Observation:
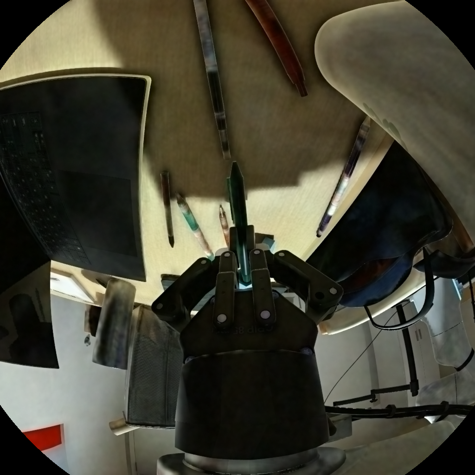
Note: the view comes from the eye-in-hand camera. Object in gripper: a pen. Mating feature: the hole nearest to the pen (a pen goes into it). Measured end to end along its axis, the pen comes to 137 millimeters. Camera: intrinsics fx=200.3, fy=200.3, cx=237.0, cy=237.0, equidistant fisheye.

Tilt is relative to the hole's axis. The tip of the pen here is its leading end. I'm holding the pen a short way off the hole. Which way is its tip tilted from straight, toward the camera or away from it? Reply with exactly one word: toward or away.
toward

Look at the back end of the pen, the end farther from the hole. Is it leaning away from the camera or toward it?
Away

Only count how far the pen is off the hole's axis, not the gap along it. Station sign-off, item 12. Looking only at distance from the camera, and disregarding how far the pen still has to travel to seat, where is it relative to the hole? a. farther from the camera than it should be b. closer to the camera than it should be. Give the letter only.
b

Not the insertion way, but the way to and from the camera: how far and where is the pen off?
6.1 mm too close to the camera

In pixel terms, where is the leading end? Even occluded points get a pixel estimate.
[246, 279]

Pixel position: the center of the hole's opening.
[246, 275]

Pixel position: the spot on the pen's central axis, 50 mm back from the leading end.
[243, 246]

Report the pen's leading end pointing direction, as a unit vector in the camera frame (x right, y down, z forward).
[0.10, 0.81, 0.58]

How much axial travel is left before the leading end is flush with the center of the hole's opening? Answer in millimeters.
Unclear at this size: probably 0 to 12 mm. A closer look would settle it.

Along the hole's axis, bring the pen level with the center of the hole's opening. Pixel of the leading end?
[247, 280]
